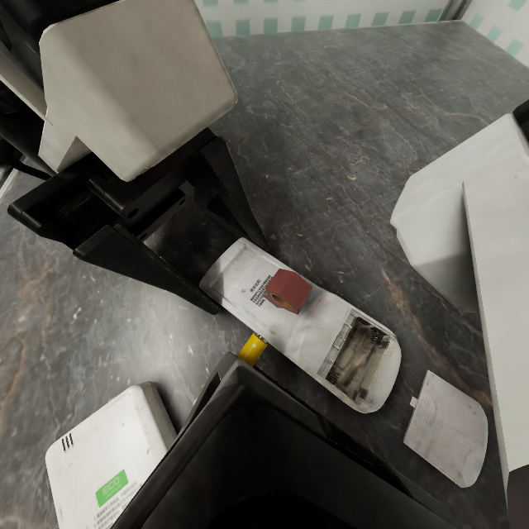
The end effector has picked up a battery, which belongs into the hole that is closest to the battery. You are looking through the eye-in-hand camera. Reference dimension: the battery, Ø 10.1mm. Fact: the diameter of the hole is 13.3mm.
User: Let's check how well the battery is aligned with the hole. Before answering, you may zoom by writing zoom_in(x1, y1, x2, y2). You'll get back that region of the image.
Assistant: zoom_in(190, 290, 310, 410)
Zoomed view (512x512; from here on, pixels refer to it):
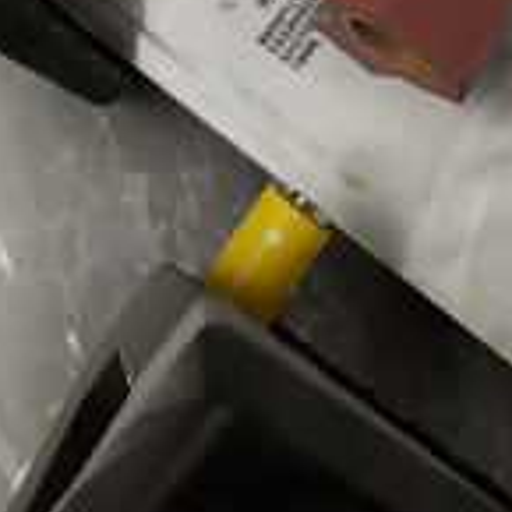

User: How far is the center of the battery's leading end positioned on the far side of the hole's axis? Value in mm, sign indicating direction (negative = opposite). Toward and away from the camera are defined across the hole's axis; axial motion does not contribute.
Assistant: 4.2

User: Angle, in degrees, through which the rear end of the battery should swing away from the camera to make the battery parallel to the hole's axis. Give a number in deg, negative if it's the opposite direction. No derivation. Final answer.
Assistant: -9

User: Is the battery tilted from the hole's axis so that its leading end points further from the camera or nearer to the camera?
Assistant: nearer
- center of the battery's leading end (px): (307, 196)
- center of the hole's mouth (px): (390, 49)
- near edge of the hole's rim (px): (396, 39)
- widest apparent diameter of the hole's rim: 100 px
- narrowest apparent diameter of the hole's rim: 22 px
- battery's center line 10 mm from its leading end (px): (261, 262)
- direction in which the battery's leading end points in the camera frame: [0.60, -0.78, 0.17]
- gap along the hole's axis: 21.4 mm
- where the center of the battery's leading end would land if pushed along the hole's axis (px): (398, 64)
